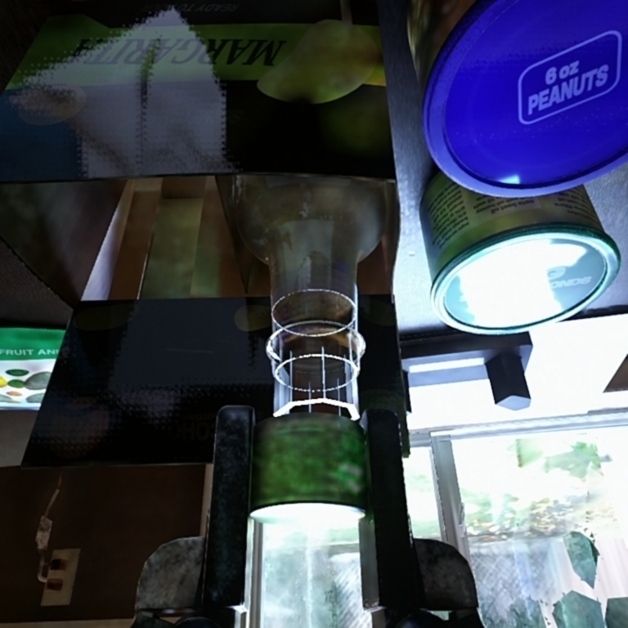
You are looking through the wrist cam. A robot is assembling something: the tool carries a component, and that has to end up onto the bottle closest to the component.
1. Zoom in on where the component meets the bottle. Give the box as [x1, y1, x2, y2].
[170, 350, 370, 550]
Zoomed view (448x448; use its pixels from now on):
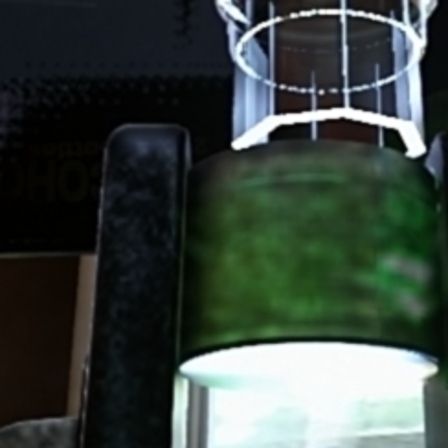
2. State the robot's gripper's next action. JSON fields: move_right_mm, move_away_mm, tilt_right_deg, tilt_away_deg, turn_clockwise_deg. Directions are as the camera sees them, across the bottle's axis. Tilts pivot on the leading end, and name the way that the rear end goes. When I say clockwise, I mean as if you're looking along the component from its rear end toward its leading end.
{"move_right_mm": 2.3, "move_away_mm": 4.7, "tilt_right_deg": 1, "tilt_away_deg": 0, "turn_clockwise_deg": 0}
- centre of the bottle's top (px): x=330, y=147
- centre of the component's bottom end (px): x=308, y=185
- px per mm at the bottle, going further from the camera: 3.5
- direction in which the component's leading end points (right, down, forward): [-0.01, -0.84, 0.54]
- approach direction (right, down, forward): [-0.02, -0.84, 0.54]
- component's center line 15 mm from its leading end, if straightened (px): x=311, y=340
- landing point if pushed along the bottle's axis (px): x=307, y=131
